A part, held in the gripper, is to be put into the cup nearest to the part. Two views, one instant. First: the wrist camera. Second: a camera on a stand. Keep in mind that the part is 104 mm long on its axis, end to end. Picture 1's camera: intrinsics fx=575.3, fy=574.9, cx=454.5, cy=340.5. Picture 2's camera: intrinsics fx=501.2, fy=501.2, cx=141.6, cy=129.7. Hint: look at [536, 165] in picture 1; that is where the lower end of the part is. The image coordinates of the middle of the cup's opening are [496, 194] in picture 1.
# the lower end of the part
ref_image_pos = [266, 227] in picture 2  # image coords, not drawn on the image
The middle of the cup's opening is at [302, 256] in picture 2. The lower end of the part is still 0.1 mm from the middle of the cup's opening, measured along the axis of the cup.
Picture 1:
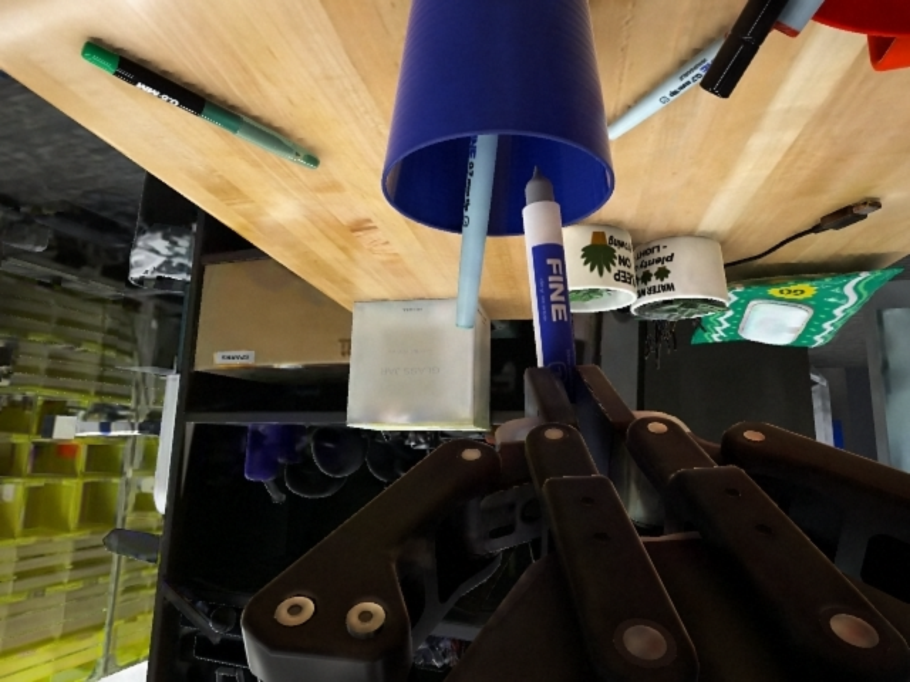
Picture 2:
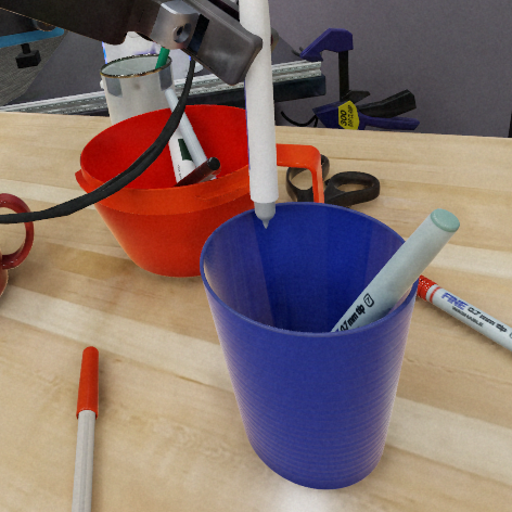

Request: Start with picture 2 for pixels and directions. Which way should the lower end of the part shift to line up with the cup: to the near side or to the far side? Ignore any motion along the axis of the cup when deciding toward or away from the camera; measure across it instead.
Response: near side

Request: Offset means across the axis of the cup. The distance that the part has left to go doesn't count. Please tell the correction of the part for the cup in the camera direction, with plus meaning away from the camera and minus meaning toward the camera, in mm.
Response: -20 mm

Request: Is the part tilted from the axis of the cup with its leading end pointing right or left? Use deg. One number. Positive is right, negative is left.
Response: -1

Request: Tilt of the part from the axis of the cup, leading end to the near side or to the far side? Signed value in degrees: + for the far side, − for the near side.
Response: -5

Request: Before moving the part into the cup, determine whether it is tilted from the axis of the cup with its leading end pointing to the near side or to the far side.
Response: near side

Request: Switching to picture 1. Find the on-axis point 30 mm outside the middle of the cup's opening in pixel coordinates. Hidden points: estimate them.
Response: [495, 275]

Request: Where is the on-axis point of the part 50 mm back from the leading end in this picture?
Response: [551, 316]

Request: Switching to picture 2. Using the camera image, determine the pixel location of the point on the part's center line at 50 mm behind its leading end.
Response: [259, 119]

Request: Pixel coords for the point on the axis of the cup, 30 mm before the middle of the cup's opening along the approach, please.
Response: [298, 190]

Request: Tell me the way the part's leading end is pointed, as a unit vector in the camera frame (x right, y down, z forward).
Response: [0.13, 0.94, 0.31]

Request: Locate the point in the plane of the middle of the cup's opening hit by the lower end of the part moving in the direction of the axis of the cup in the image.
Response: [266, 228]

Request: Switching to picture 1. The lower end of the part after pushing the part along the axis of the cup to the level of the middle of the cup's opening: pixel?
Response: [536, 165]

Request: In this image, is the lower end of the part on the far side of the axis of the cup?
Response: no

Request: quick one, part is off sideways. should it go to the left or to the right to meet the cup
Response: to the left

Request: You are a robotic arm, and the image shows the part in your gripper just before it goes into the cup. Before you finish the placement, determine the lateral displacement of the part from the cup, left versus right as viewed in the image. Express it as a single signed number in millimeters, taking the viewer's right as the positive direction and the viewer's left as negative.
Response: +14 mm
